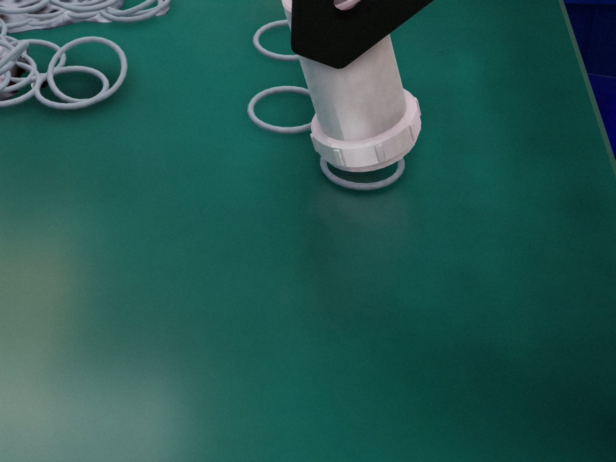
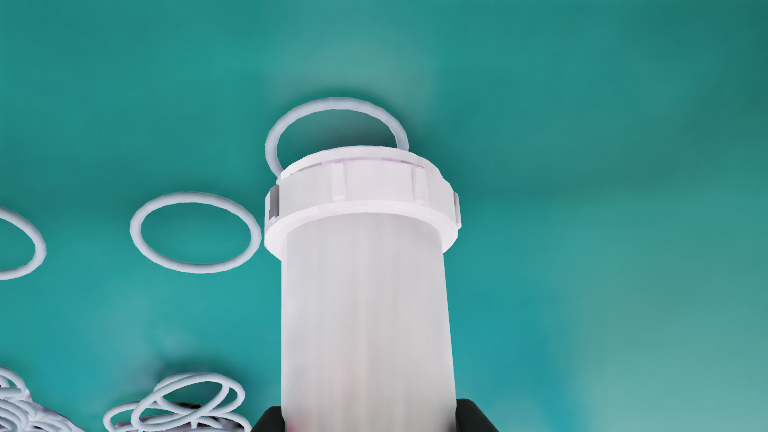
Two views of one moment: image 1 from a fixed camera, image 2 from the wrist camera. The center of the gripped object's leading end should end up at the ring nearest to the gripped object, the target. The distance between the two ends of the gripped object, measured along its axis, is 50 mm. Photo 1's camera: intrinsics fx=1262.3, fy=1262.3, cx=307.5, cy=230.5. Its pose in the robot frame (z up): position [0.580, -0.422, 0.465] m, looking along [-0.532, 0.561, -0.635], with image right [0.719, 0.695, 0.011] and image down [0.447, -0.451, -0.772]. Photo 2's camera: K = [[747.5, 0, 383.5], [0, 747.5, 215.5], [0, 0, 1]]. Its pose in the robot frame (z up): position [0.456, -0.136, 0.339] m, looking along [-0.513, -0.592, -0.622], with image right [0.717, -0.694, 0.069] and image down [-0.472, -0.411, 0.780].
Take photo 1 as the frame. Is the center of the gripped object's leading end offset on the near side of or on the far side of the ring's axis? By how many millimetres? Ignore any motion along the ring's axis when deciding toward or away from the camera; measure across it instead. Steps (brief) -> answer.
Photo 1: leading end at (371, 144), ring at (362, 160)
Photo 2: leading end at (359, 183), ring at (337, 155)
Let g be the gap along the axis, d the offset away from photo 1's camera, and s the offset to the right in photo 1
s ≈ 2.2 mm
In photo 1 it looks 4.7 mm out along the axis: 0.81 g + 0.59 d = 4.7
In photo 2 it looks 3.3 mm across the axis (right is positive): -1.0 d + 0.08 s = 3.3
Solving: g = 8.1 mm, d = -3.1 mm
Final answer: 3.1 mm to the near side

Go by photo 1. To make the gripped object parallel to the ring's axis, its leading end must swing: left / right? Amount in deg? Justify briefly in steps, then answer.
Leading end at (371, 144)
20 mm back along its center line: (354, 85)
If it were straight, that would be at (374, 83)
The difference has a component of 19.4 px left
At about 3.72 px/mm, that's 19.4 / 3.72 = 5.2 mm
Its tail end leans asin(5.2 / 20) = 15° that way, so its leading end points right
Final answer: 15 degrees left

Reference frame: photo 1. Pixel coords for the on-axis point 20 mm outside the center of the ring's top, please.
(365, 101)

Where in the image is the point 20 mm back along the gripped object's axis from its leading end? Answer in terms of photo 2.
(364, 303)

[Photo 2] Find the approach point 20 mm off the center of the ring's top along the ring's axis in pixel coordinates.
(341, 251)

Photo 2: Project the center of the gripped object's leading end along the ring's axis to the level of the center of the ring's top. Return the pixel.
(356, 146)

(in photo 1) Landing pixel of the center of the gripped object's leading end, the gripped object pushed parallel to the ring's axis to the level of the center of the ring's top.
(369, 167)
